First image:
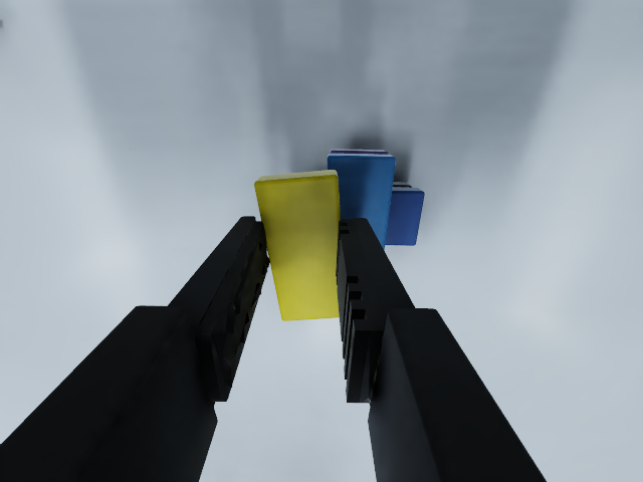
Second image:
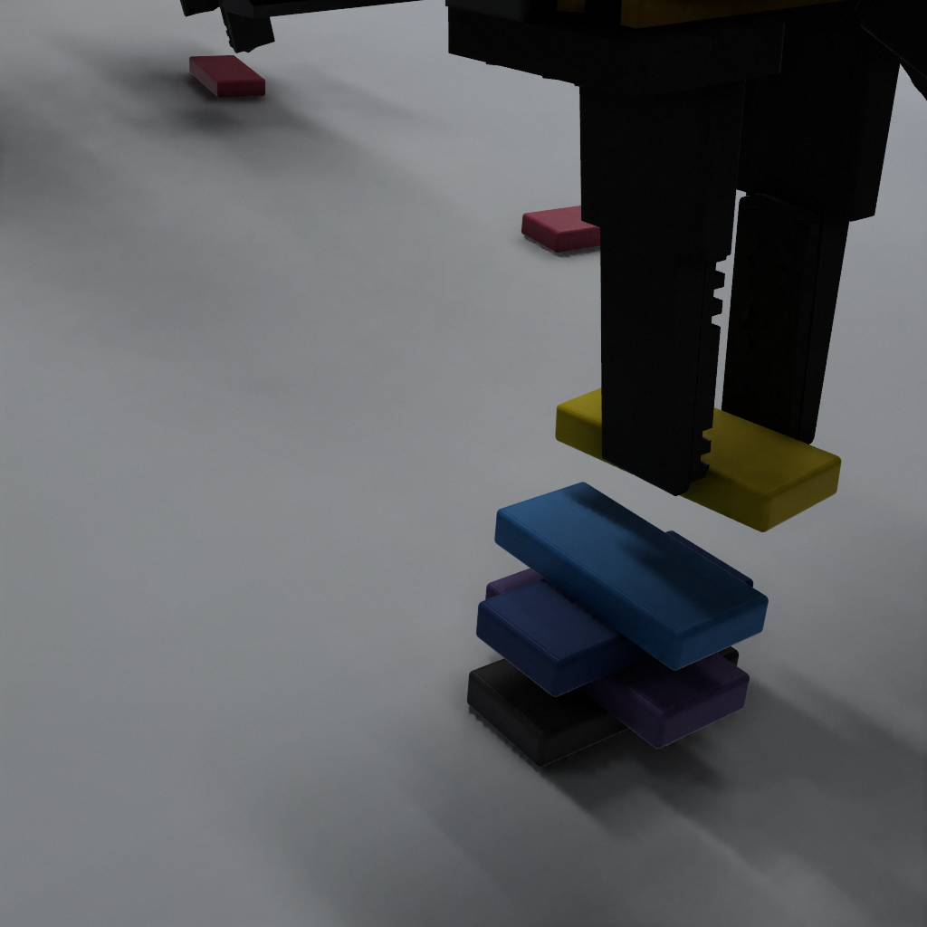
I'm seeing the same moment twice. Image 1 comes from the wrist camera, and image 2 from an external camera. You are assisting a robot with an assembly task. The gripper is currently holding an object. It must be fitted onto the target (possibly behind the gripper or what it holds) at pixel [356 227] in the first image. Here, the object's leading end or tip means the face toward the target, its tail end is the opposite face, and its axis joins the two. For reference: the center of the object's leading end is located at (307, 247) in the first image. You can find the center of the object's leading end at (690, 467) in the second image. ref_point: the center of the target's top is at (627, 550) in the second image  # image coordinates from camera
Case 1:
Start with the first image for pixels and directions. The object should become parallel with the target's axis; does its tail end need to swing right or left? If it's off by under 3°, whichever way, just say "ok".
ok
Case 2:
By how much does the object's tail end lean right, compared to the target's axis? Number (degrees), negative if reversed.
1
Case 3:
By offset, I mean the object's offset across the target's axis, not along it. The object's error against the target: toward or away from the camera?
Away
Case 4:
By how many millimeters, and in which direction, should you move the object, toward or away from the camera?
2 mm toward the camera
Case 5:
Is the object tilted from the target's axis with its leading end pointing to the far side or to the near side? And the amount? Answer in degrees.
3° to the near side
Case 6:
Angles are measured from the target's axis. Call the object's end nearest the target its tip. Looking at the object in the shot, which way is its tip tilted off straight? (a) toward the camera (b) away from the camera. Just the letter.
a
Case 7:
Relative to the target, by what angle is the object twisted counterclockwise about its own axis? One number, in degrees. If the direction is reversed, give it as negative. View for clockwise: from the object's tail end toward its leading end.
6
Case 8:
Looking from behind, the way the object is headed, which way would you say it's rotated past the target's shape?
Counterclockwise.
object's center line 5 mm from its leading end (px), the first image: (306, 256)
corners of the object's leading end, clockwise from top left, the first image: (258, 175), (336, 168), (344, 303), (284, 307)
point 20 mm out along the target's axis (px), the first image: (364, 257)
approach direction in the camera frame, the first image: [0.02, -0.41, 0.91]
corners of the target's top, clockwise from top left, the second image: (492, 507), (584, 477), (774, 596), (680, 637)
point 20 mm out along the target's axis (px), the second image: (643, 437)
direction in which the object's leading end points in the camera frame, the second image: [-0.02, 0.89, 0.45]
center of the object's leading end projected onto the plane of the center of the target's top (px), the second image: (682, 518)
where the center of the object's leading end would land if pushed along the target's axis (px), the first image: (309, 234)
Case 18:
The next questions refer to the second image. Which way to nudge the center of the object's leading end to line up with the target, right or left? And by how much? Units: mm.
8 mm left
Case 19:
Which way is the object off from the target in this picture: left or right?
right
